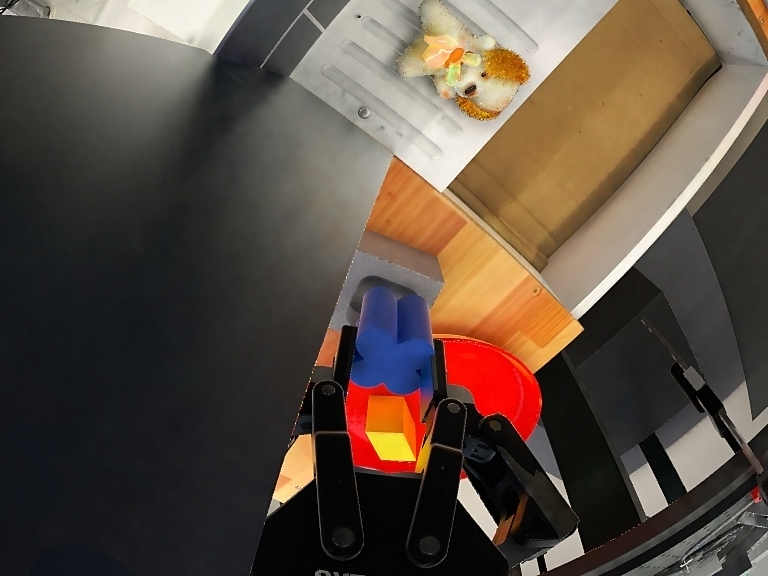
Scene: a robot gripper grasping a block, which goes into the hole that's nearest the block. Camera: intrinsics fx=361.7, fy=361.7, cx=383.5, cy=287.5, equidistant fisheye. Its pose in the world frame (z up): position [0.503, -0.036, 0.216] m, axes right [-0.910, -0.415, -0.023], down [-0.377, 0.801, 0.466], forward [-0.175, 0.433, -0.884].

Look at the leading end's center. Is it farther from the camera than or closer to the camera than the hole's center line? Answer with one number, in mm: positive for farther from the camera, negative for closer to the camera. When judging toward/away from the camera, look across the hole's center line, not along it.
-0.7
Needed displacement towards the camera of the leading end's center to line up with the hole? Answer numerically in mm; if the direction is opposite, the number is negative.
-0.7
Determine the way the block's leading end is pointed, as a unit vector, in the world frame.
[0.00, -0.02, -1.00]
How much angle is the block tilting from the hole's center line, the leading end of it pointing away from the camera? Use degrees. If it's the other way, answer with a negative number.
-1
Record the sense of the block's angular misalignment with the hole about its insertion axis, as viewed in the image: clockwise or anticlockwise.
anticlockwise
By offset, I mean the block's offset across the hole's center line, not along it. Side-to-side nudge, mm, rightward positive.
-5.7 mm
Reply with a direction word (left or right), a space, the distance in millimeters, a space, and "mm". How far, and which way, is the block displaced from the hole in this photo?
right 5.7 mm
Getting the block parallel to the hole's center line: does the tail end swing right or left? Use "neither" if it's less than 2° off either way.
neither
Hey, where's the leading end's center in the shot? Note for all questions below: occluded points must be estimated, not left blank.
[391, 318]
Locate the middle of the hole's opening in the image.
[381, 308]
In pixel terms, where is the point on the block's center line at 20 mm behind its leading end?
[391, 340]
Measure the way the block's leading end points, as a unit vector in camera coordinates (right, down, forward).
[0.03, -0.48, 0.87]
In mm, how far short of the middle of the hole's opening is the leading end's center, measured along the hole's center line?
11.1 mm
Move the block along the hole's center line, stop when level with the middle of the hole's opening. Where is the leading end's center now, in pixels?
[391, 307]
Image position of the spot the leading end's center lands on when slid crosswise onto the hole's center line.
[381, 318]
